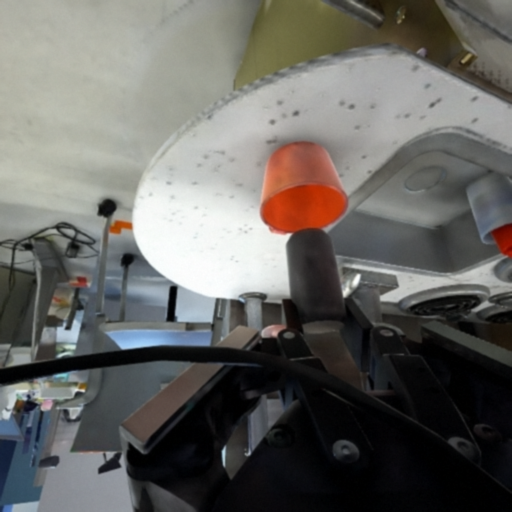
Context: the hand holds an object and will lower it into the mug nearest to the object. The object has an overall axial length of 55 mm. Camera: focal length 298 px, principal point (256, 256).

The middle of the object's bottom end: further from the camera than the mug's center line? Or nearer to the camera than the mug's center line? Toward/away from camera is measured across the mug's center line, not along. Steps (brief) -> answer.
Leading end at (307, 239), mug at (303, 211)
Gap along the axis ≈ 22.7 mm
Pushed straight in, it lands at (304, 208)
Its miss has a component of 3.0 px nearer to the camera
Scale that way ≈ 0.88 px/mm
Offset = 3.0 / 0.88 = 3.4 mm
Answer: Nearer

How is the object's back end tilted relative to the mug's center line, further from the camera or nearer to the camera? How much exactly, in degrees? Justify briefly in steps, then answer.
If it were straight, the object would be seen about 61° from end-on
It's seen about 58° from end-on
Its back end leans 61 - 58 = 3° nearer to the camera, so its leading end points further from the camera
Answer: Nearer, 3 degrees
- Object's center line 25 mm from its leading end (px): (313, 276)
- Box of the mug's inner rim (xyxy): [263, 184, 344, 232]
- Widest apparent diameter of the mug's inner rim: 82 px
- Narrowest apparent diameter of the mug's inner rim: 46 px
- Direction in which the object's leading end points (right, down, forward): [-0.03, -0.87, 0.50]
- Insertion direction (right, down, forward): [-0.03, -0.89, 0.45]
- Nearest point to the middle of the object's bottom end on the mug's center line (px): (307, 241)
